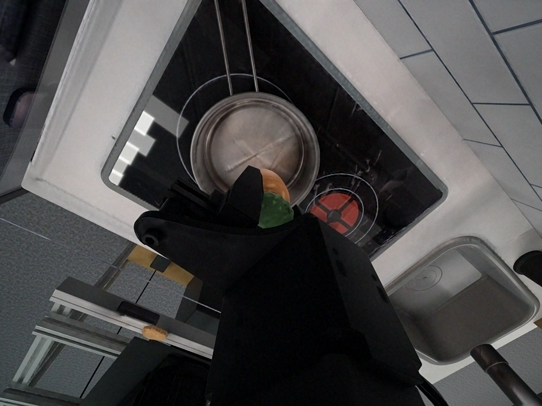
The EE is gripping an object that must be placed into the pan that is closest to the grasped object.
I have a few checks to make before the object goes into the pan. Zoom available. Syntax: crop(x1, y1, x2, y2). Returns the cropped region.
crop(100, 20, 360, 280)
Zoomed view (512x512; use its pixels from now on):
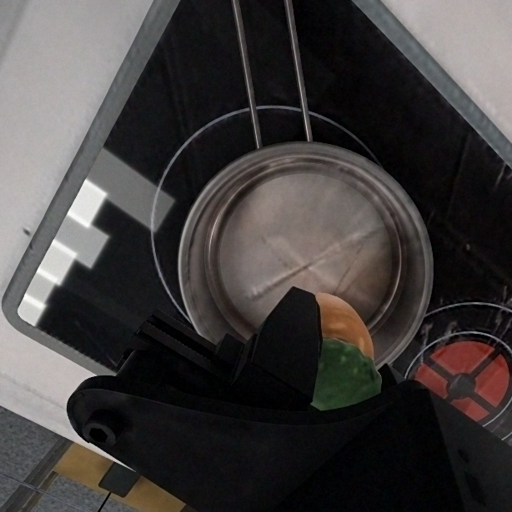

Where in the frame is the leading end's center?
[316, 341]

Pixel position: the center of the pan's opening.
[306, 284]

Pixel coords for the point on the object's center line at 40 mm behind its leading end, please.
[329, 392]

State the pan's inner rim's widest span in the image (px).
239 px

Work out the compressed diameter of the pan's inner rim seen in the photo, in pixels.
231 px

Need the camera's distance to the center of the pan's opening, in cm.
16.6 cm

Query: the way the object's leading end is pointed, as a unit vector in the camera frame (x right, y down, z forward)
[-0.13, -0.40, 0.91]

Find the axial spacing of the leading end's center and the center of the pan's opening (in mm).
14.4 mm

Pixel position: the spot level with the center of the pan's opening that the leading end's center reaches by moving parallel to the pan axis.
[315, 327]

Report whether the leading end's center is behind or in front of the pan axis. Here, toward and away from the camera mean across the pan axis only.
Behind

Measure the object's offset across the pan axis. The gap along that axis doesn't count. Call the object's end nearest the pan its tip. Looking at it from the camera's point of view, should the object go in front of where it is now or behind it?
front

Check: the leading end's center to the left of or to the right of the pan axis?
Right

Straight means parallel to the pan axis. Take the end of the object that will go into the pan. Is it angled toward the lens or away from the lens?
Away from the lens

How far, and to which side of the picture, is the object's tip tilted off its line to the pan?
4° to the left
